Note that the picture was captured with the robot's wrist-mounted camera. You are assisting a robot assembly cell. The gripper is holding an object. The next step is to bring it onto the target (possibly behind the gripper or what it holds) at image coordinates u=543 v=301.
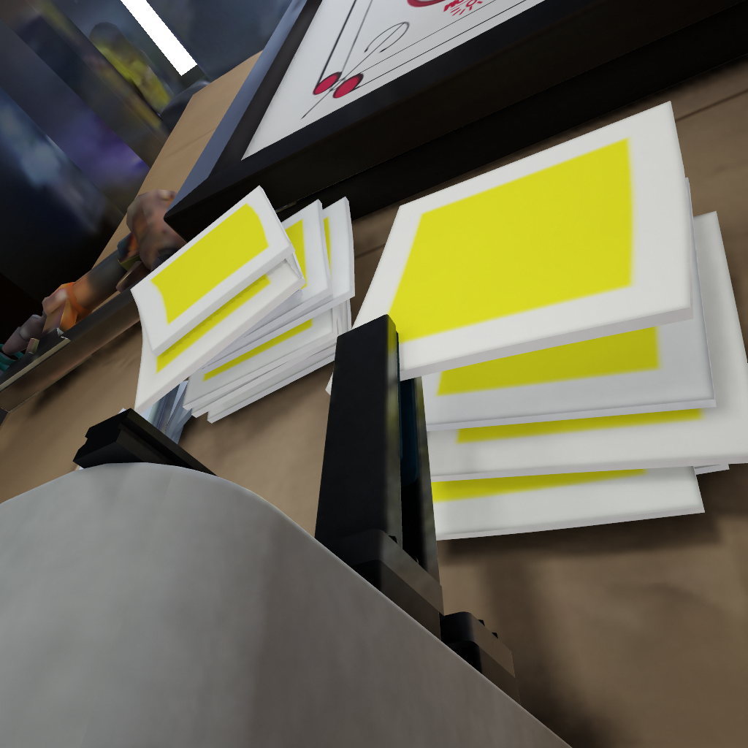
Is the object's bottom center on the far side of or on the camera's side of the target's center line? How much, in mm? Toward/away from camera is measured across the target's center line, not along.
Camera's side, 4 mm
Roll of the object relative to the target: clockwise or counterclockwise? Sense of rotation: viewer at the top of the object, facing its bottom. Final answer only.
Counterclockwise
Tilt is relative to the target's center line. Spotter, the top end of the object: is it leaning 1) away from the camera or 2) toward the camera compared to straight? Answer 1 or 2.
1
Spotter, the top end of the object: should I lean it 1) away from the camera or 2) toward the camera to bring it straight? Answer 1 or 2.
2
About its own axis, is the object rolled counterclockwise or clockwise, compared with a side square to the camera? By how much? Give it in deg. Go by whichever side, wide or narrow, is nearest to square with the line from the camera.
Clockwise, 20°
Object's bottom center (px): [504, 252]
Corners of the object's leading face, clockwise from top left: [396, 216], [672, 111], [715, 322], [334, 397]
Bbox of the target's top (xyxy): [398, 173, 715, 428]
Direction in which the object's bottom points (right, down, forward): [0.51, 0.63, 0.59]
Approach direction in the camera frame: [0.51, 0.57, 0.64]
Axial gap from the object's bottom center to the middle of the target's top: 33 mm
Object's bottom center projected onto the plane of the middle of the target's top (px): [536, 314]
